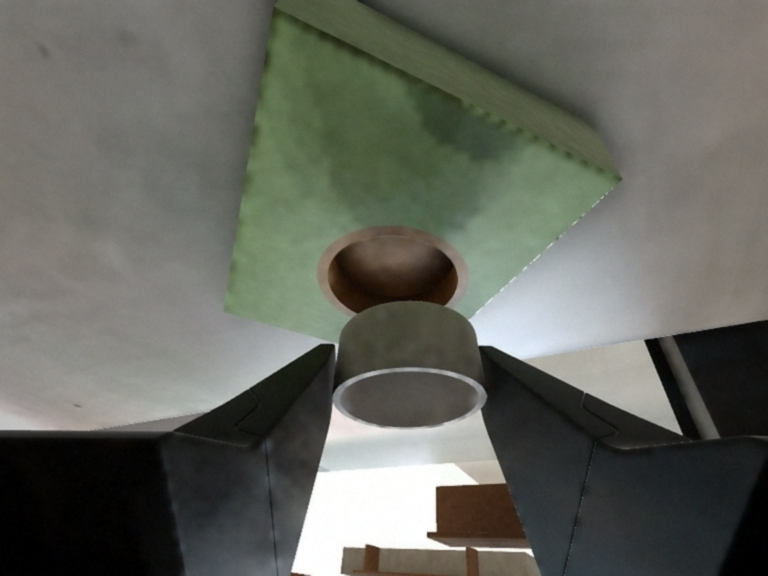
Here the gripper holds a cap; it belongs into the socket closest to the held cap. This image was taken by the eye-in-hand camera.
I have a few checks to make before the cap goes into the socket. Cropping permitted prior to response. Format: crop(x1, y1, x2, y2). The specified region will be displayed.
crop(260, 160, 530, 430)
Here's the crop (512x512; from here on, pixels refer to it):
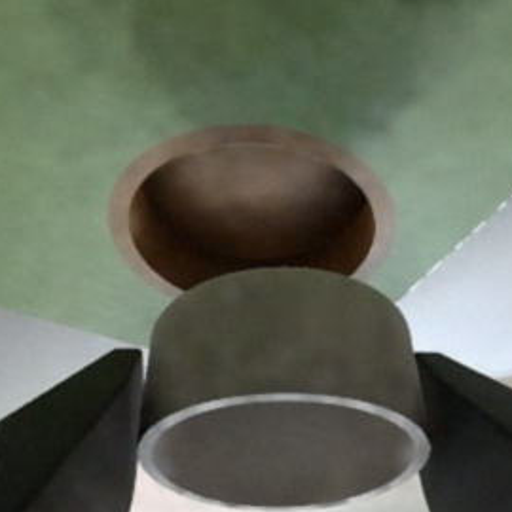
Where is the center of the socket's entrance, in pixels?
[251, 236]
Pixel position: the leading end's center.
[279, 335]
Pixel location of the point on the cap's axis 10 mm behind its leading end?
[281, 397]
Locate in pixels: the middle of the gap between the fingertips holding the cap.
[262, 384]
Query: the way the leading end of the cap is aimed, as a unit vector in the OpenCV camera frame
[0.02, -0.78, 0.62]
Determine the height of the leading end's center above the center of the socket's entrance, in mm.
19
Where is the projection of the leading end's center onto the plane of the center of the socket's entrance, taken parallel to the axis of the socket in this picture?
[283, 237]
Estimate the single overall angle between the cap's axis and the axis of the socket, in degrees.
3
